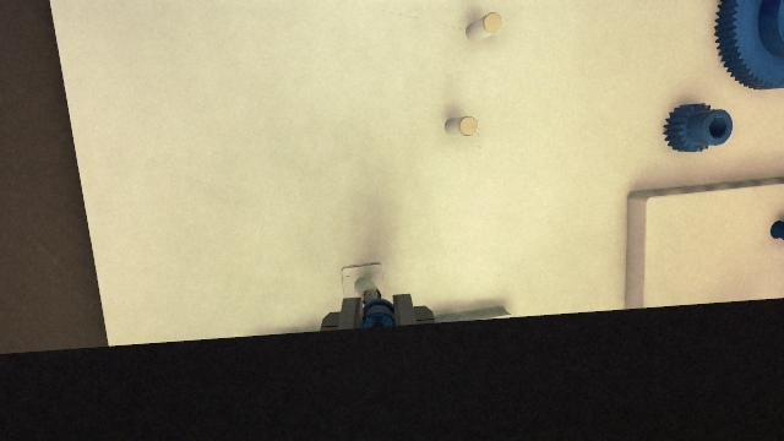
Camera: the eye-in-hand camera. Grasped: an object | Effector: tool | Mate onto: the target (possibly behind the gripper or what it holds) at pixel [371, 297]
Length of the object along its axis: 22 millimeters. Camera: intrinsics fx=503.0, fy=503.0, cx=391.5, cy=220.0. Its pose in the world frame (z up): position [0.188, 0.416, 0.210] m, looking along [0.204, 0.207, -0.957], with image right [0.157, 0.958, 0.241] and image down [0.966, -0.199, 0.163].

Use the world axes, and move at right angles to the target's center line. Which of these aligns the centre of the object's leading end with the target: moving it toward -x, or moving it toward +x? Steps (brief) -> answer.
Move to the right ≈ -2.3 mm, along [0.16, 0.99, 0.00]
Move toward the bottom of the picture ≈ -6.2 mm, along [0.99, -0.16, 0.00]
x: -2.3 × 0.16 + -6.2 × 0.99 = -6.5 mm
Final answer: -x

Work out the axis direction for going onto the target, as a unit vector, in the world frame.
[0.00, 0.00, -1.00]

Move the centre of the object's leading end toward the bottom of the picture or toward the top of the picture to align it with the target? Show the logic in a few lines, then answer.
Leading end at (379, 314), target at (371, 297)
Gap along the axis ≈ 3.1 mm
Pushed straight on, it lands at (377, 311)
Its miss has a component of 15.0 px toward the bottom of the picture
Scale that way ≈ 2.42 px/mm
Offset = 15.0 / 2.42 = 6.2 mm
Final answer: Up

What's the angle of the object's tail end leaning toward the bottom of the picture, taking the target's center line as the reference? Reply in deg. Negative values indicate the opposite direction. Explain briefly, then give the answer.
Leading end at (379, 314)
10 mm back along its center line: (378, 324)
If it were straight, that would be at (384, 323)
The difference has a component of 0.5 px toward the bottom of the picture
At about 2.56 px/mm, that's 0.5 / 2.56 = 0.2 mm
Its tail end leans asin(0.2 / 10) = 1° that way, so its leading end points toward the top of the picture
Final answer: 1

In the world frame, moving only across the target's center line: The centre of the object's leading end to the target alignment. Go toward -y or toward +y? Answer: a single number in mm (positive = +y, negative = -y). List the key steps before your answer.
Move to the right ≈ -2.3 mm, along [0.16, 0.99, 0.00]
Move toward the bottom of the picture ≈ -6.2 mm, along [0.99, -0.16, 0.00]
y: -2.3 × 0.99 + -6.2 × -0.16 = -1.3 mm
Final answer: -1.3

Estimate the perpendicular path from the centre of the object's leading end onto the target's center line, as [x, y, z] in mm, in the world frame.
[-6.5, -1.3, 0.0]

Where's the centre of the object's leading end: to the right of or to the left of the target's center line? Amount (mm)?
Right, 2.3 mm

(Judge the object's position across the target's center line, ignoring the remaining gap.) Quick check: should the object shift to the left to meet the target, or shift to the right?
It should shift to the left.
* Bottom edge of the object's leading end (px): (379, 331)
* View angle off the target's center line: 22°
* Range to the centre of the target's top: 20.1 cm
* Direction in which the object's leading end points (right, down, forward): [-0.02, -0.19, 0.98]
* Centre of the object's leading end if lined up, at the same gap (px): (373, 299)
